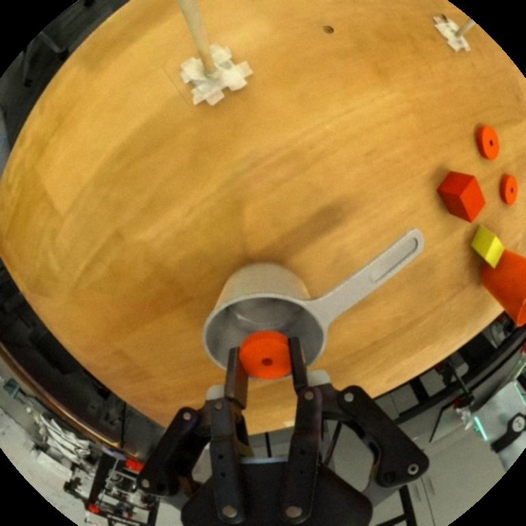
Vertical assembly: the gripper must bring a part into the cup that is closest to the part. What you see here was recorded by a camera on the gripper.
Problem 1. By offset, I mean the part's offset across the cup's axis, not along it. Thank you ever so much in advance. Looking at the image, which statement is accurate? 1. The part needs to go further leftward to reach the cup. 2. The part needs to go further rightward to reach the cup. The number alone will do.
1
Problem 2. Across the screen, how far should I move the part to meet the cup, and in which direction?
2 mm to the left
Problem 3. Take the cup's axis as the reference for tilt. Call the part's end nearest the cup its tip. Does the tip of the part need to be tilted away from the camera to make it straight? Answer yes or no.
no
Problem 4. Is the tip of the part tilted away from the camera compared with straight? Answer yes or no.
yes
